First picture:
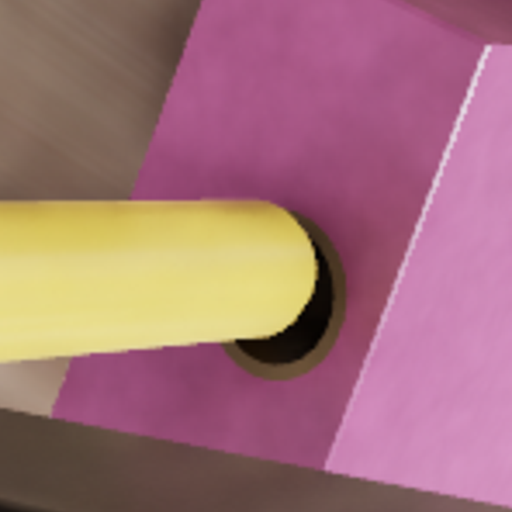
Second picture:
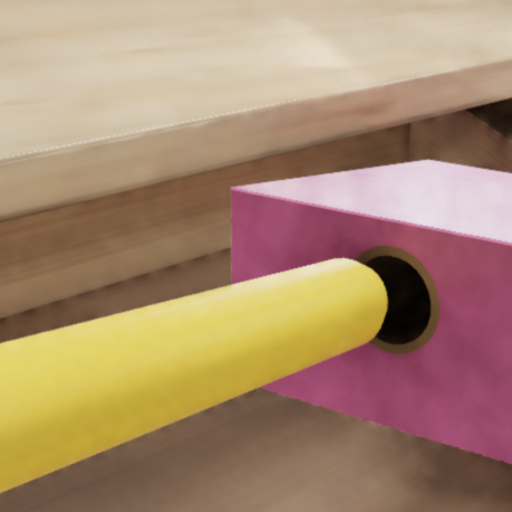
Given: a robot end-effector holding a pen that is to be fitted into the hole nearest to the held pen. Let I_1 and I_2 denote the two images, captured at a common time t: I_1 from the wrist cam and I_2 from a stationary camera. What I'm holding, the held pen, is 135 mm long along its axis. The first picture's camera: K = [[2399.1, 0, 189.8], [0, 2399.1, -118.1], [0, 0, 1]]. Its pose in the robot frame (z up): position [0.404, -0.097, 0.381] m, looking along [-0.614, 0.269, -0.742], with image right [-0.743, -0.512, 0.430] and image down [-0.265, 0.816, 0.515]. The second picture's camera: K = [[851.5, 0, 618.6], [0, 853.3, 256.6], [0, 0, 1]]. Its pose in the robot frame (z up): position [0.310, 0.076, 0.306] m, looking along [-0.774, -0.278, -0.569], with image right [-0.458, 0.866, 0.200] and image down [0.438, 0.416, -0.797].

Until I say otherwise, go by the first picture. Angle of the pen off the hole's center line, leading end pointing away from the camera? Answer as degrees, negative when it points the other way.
1
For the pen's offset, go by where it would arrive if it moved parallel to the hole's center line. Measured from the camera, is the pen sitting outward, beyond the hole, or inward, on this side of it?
Inward
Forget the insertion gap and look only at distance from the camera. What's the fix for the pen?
Move it away from the camera.
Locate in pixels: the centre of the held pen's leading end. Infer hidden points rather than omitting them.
(271, 268)
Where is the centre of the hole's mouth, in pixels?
(275, 293)
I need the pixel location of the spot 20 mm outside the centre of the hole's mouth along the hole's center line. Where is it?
(168, 300)
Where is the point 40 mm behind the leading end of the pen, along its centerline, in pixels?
(42, 283)
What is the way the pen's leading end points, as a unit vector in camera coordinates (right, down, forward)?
[0.58, 0.09, 0.81]
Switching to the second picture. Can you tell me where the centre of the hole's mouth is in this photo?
(391, 300)
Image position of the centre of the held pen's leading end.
(358, 297)
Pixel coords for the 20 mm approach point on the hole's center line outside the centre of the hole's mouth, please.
(306, 332)
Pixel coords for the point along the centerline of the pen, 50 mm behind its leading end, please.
(65, 395)
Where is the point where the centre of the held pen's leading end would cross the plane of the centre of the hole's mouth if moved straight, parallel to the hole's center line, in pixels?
(374, 292)
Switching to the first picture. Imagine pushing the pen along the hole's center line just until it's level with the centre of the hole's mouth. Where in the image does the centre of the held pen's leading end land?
(291, 267)
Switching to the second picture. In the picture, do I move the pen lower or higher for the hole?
Move it lower in the picture.
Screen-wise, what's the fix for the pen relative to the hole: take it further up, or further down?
Take it further down on the screen.
